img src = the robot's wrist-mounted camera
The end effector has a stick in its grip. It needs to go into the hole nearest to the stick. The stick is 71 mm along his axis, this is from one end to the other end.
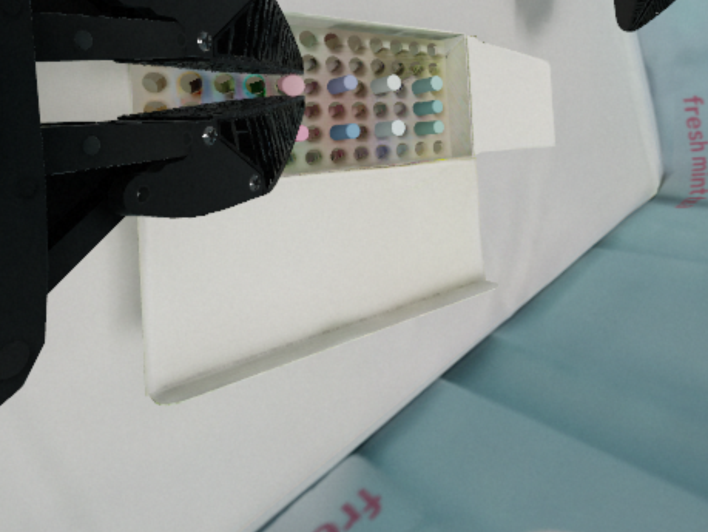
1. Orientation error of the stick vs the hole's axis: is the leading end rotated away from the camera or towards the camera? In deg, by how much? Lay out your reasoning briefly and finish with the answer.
Leading end at (286, 84)
50 mm back along its center line: (291, 85)
If it were straight, that would be at (333, 70)
The difference has a component of 41.2 px towards the camera
At about 2.29 px/mm, that's 41.2 / 2.29 = 18.0 mm
Its tail end leans asin(18.0 / 50) = 21° that way, so its leading end points away from the camera
Final answer: away, 21°

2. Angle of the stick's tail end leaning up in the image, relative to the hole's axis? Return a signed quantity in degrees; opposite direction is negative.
-1

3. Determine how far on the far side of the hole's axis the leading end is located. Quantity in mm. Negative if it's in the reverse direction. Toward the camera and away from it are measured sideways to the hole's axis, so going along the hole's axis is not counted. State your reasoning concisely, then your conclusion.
Leading end at (286, 84), hole at (283, 85)
Gap along the axis ≈ 4.8 mm
Pushed straight in, it lands at (283, 85)
Its miss has a component of 0.6 px towards the camera
Scale that way ≈ 1.96 px/mm
Offset = 0.6 / 1.96 = 0.3 mm
Final answer: -0.3

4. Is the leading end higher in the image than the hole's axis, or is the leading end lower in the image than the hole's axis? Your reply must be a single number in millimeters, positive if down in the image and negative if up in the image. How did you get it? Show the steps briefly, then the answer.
Leading end at (286, 84), hole at (283, 85)
Gap along the axis ≈ 4.8 mm
Pushed straight in, it lands at (283, 85)
Its miss has a component of 0.4 px up in the image
Scale that way ≈ 2.03 px/mm
Offset = 0.4 / 2.03 = 0.2 mm
Final answer: -0.2

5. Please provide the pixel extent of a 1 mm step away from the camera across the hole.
2.0

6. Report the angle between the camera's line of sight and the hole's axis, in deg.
22°

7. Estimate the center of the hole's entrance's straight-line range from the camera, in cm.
27.1 cm
